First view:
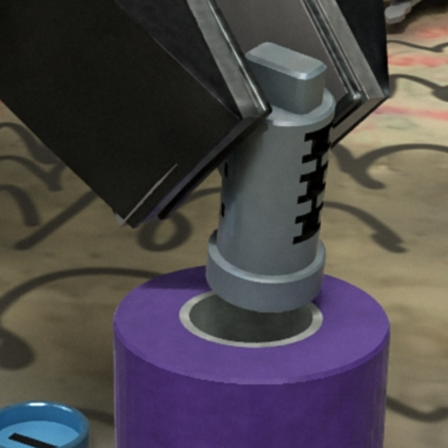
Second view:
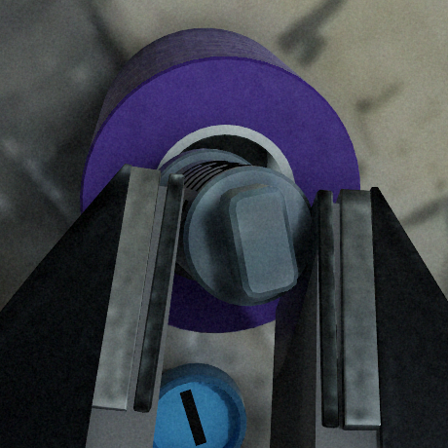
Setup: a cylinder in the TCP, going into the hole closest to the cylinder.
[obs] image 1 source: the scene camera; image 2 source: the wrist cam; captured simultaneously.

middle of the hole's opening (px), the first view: [250, 315]
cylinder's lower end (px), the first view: [263, 279]
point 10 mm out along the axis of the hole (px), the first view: [252, 241]
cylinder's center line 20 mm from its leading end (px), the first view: [277, 141]
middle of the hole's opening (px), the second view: [223, 197]
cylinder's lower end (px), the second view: [202, 211]
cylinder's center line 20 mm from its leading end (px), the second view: [238, 228]
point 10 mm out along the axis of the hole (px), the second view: [230, 220]
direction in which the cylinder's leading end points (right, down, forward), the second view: [-0.26, 0.13, 0.96]
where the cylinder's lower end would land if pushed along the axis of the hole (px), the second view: [201, 202]
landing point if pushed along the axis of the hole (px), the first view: [262, 307]
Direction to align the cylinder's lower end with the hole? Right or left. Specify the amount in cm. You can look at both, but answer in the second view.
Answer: 0.28 cm right
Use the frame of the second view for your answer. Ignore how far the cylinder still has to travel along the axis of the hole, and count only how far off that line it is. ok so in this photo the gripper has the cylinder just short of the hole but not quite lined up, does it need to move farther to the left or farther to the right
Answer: farther to the right
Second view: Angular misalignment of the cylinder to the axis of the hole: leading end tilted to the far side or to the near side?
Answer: far side
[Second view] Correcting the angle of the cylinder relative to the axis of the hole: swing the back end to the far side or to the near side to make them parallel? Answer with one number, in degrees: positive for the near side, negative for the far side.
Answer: -9
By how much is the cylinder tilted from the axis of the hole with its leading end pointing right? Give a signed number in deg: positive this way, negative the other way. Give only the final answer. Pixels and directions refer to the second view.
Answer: -9
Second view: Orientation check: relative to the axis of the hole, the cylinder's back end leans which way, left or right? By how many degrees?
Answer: 9° right
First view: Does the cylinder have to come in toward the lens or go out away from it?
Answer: in
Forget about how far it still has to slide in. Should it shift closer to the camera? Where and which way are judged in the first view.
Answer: Yes
